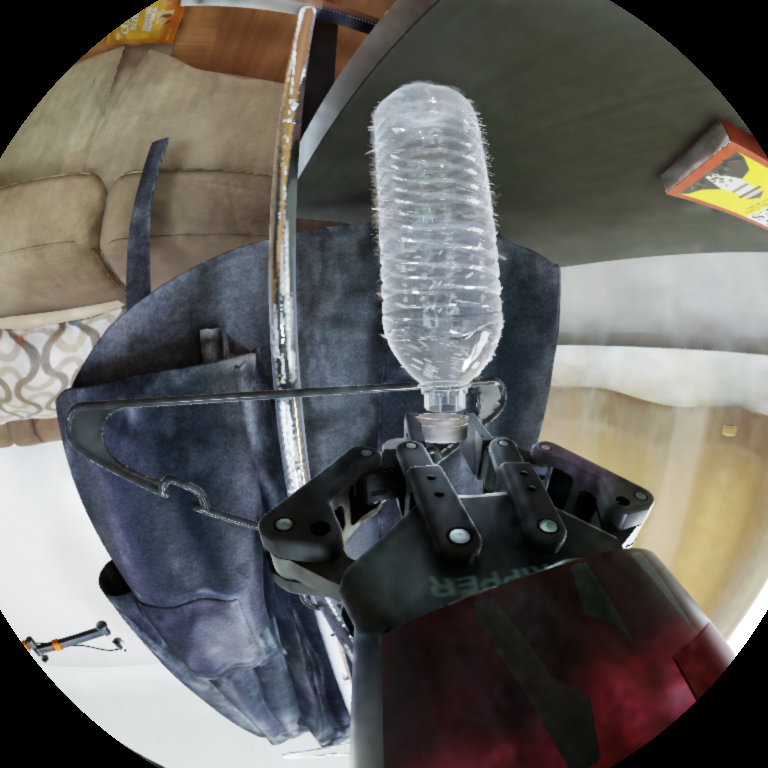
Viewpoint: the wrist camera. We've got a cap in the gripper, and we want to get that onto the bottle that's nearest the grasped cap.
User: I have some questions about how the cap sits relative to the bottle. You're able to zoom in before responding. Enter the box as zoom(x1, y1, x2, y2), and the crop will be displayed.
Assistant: zoom(380, 360, 480, 460)
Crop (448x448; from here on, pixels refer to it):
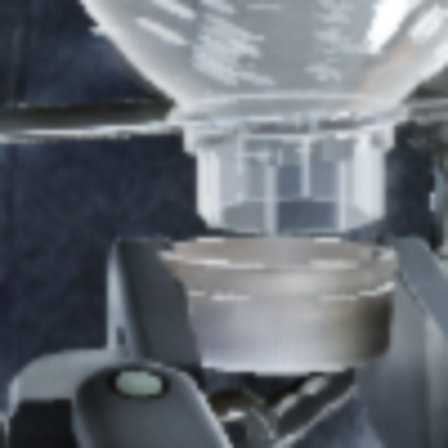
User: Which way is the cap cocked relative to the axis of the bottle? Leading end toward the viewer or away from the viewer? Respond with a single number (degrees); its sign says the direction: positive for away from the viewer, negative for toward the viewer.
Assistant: 6.1
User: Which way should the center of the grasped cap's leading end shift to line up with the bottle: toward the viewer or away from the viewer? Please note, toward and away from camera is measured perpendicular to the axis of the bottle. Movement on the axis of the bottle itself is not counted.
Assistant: Away
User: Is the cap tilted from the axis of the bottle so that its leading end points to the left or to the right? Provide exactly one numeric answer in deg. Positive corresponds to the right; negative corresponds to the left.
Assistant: 1.2
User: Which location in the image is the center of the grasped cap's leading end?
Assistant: (277, 251)
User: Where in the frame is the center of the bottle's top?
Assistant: (289, 214)
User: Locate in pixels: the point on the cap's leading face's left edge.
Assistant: (157, 249)
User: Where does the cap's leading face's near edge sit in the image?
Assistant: (276, 269)
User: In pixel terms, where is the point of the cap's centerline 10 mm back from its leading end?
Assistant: (275, 334)
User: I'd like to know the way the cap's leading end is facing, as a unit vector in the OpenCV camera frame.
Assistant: [0.00, -1.00, -0.03]
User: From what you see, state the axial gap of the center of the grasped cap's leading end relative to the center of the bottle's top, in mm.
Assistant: 2.6
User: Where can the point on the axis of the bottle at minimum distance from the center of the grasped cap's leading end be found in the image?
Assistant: (289, 234)
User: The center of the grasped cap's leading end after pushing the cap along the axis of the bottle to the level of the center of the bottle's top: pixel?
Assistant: (277, 230)
